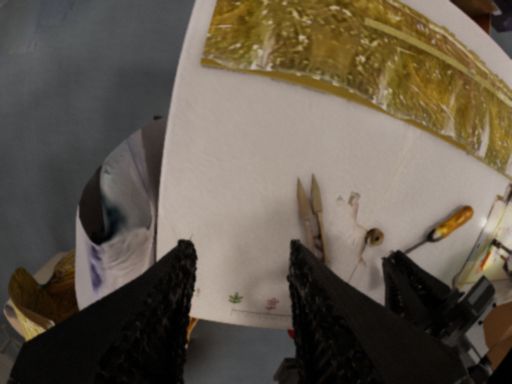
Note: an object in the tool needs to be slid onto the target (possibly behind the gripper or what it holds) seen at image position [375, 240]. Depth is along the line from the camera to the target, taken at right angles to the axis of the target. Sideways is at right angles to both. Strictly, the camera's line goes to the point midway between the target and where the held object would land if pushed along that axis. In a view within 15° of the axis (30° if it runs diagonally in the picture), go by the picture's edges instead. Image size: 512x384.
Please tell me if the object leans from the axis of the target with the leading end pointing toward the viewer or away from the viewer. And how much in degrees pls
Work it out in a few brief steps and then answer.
Leading end at [388, 255]
10 mm back along its center line: [393, 261]
If it were straight, that would be at [392, 260]
The difference has a component of 1.8 px away from the viewer
At about 0.55 px/mm, that's 1.8 / 0.55 = 3.3 mm
Its tail end leans asin(3.3 / 10) = 19° that way, so its leading end points toward the viewer
Answer: toward, 19°
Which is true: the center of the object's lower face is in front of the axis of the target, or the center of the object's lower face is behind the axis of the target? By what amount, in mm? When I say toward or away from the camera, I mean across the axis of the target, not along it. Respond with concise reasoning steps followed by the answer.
Leading end at [388, 255], target at [375, 240]
Gap along the axis ≈ 25.0 mm
Pushed straight on, it lands at [378, 244]
Its miss has a component of 5.2 px away from the viewer
Scale that way ≈ 0.57 px/mm
Offset = 5.2 / 0.57 = 9.1 mm
Answer: behind, 9.1 mm
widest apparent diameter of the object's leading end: 15 px
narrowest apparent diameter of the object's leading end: 5 px
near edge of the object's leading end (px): [386, 253]
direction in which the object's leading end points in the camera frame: [-0.33, -0.47, 0.82]
